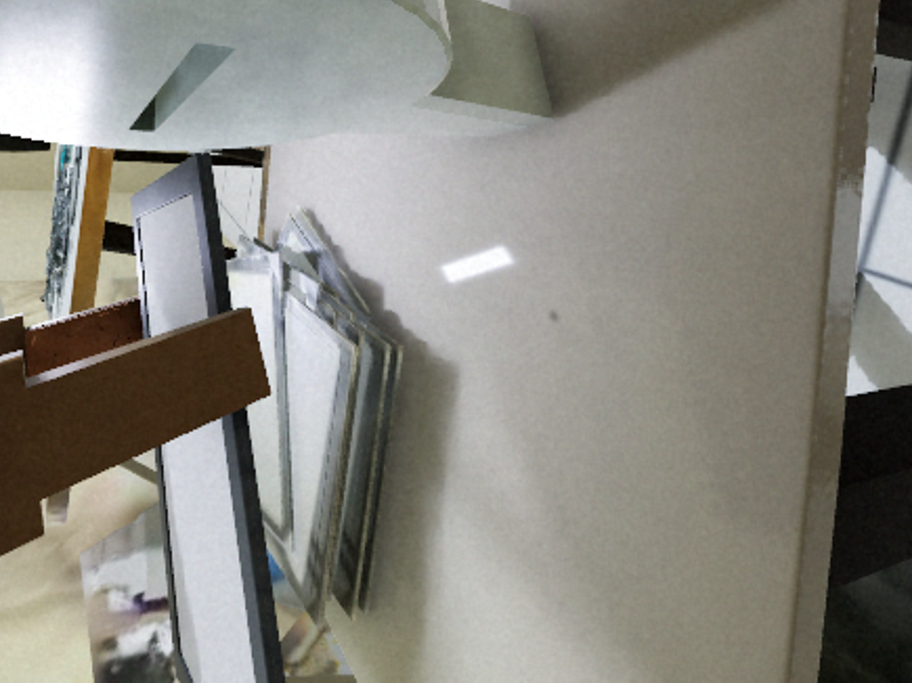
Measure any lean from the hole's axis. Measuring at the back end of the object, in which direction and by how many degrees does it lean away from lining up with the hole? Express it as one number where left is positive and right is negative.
-8°
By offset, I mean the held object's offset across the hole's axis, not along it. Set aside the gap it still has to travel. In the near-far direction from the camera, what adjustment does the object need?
Move it nearer the camera.
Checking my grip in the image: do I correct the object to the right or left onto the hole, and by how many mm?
Right, 1 mm
